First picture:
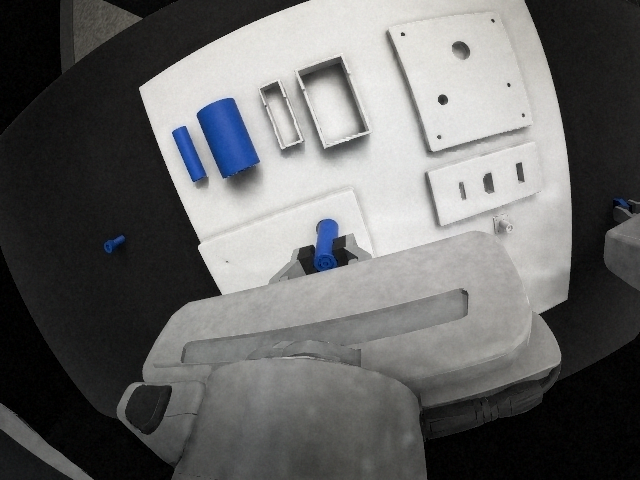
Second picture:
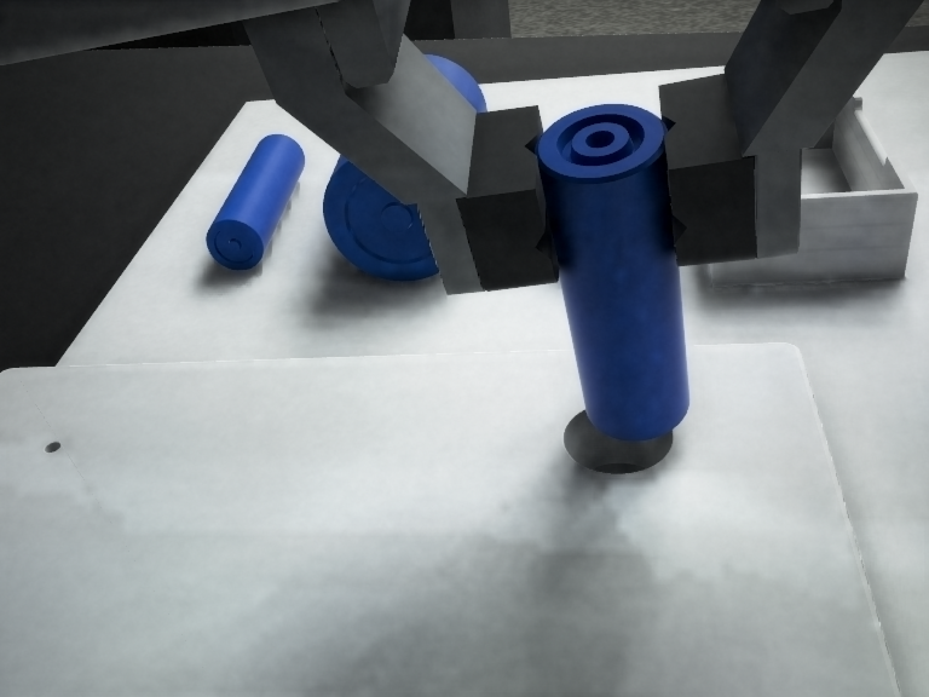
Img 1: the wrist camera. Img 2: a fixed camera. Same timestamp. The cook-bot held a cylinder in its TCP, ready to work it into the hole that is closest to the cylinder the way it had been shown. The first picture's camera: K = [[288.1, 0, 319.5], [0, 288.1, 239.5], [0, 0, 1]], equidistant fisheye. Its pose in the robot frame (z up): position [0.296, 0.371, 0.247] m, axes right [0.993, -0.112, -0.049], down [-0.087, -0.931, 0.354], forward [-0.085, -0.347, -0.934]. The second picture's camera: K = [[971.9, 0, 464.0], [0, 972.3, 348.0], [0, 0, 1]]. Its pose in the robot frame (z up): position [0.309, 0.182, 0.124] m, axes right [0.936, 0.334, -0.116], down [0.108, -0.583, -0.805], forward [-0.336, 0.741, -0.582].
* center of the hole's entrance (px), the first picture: (326, 229)
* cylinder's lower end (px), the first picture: (328, 227)
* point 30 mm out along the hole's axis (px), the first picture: (324, 242)
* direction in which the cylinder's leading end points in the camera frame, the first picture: [0.07, -0.53, 0.85]
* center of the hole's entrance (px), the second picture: (617, 436)
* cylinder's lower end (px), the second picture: (637, 402)
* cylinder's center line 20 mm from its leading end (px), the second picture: (624, 311)
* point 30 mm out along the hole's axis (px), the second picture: (612, 274)
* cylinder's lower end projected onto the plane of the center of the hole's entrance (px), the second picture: (637, 425)
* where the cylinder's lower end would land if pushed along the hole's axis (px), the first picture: (328, 225)

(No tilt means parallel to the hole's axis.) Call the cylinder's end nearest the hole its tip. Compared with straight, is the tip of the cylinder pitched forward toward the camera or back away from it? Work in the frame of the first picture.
The tip is pitched forward toward the camera.

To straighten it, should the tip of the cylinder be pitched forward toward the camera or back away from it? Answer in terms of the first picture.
The tip should be pitched back away from the camera.

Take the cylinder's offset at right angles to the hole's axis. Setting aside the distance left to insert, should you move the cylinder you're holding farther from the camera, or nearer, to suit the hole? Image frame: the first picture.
Farther

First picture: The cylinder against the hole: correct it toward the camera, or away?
away

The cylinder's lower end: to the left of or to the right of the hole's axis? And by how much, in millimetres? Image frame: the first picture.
2 mm right

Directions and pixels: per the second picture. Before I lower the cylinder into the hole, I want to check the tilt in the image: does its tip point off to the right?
Yes

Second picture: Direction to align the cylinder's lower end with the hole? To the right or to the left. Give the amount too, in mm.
3 mm left

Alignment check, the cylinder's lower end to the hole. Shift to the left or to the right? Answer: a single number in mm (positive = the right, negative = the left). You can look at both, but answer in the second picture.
-3

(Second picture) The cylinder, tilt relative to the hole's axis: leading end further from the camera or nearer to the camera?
further

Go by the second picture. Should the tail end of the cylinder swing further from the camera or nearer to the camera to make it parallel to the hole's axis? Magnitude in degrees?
10° further
